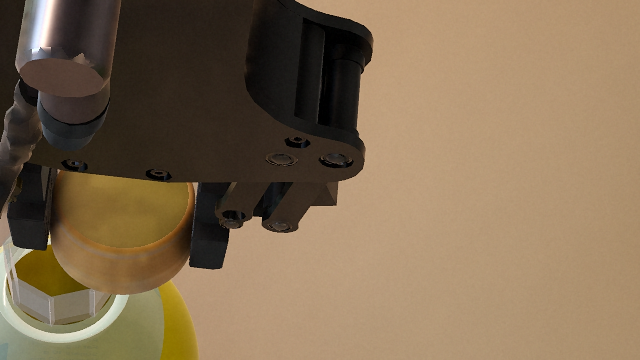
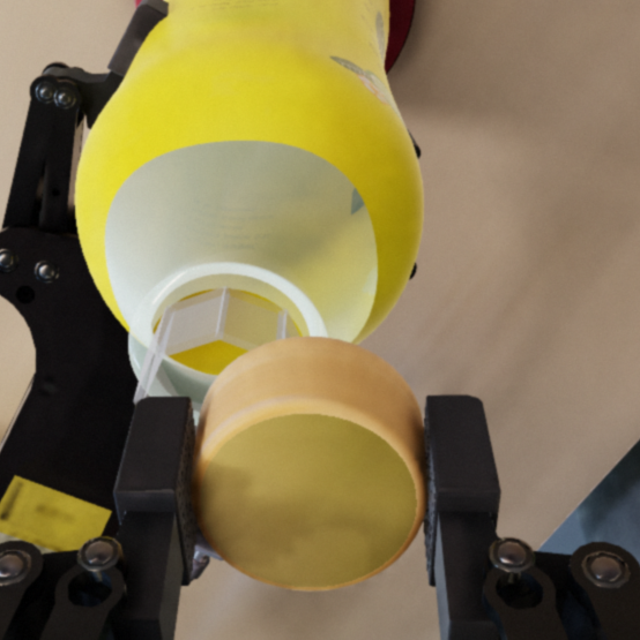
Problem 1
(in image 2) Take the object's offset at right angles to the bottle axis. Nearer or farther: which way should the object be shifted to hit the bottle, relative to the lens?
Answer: Farther
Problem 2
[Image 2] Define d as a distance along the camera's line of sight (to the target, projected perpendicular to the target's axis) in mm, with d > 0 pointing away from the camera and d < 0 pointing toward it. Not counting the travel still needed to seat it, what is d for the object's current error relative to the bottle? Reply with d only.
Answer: -2.8
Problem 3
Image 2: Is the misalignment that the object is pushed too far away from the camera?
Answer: No
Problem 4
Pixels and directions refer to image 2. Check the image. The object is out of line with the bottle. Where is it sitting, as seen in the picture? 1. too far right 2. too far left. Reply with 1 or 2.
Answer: 1
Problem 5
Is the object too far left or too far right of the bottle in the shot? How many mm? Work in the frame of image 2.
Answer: Right, 13.2 mm
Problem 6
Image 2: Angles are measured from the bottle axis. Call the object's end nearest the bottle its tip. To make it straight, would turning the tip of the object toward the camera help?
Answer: Yes
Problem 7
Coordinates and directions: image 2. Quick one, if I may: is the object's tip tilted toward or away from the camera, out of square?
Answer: Away
